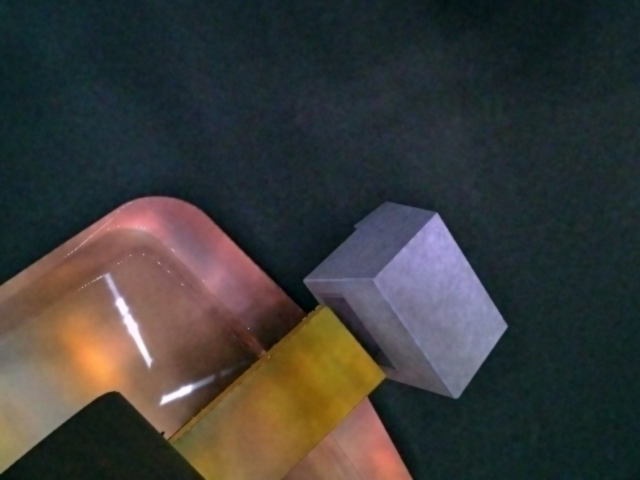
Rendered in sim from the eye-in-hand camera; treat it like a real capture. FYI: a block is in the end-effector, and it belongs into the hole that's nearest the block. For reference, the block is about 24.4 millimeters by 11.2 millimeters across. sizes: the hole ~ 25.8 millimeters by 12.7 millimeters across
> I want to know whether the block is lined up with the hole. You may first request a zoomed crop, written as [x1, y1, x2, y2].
[170, 180, 470, 480]
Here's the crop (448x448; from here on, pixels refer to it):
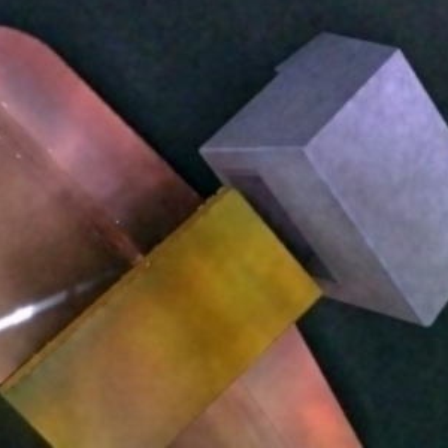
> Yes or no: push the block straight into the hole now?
No. Tilt the block's back end 4.7° right and 12.8° to the near side, pivoting on its leading end. Roll it 13.3° clockwise, as seen from its back end. Move the block 2.3 mm to the far side. Then guide it straight in.
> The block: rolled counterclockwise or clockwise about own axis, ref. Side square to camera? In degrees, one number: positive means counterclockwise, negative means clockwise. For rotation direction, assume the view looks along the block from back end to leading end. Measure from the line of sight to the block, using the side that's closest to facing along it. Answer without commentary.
-13.6
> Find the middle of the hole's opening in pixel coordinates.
(279,227)
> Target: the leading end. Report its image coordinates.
(271,237)
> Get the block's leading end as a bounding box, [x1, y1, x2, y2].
[223, 185, 324, 293]
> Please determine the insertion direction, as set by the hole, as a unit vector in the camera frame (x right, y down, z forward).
[0.67, -0.60, 0.44]
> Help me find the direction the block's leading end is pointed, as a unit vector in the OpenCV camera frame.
[0.75, -0.63, 0.21]
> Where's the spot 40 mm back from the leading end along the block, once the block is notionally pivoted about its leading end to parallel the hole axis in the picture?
(108,417)
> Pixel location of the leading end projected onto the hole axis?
(268,239)
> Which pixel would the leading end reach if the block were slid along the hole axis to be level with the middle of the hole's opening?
(282,224)
